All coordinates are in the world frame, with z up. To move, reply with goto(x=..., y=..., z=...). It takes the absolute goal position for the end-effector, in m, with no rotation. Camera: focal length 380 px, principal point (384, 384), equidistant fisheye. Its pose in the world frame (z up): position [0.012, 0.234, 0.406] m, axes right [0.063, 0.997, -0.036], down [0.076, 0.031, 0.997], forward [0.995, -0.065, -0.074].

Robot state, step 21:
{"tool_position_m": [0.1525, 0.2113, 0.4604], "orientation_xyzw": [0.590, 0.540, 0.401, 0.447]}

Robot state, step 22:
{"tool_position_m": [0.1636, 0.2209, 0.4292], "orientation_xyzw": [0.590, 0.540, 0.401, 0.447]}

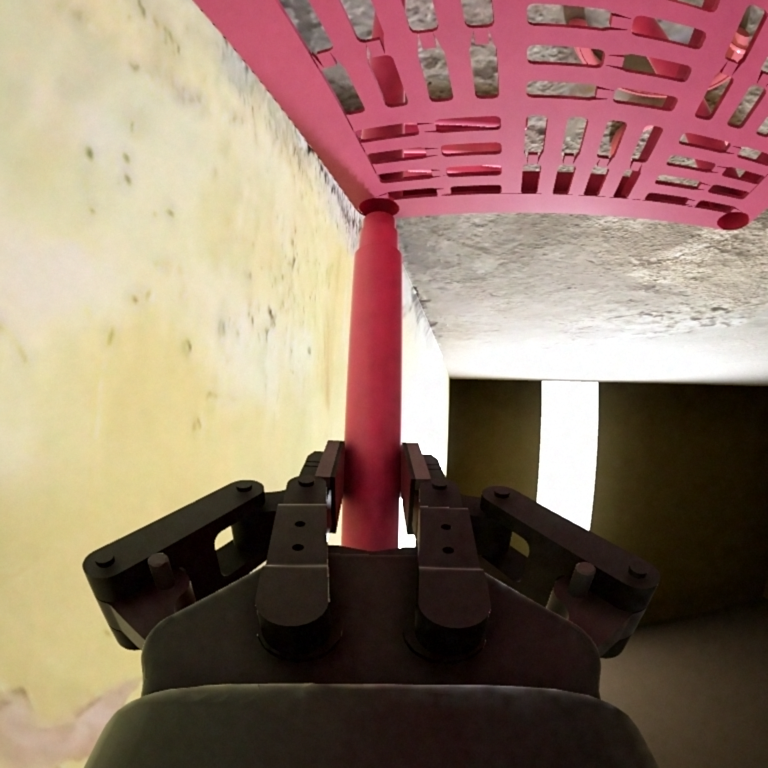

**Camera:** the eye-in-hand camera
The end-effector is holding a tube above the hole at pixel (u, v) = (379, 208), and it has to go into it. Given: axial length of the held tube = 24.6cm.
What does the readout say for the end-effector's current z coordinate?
0.4292
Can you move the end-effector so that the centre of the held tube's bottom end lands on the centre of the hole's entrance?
goto(x=0.1526, y=0.2215, z=0.4264)
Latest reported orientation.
[0.590, 0.540, 0.401, 0.447]
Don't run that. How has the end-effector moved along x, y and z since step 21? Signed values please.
[0.0111, 0.0096, -0.0312]
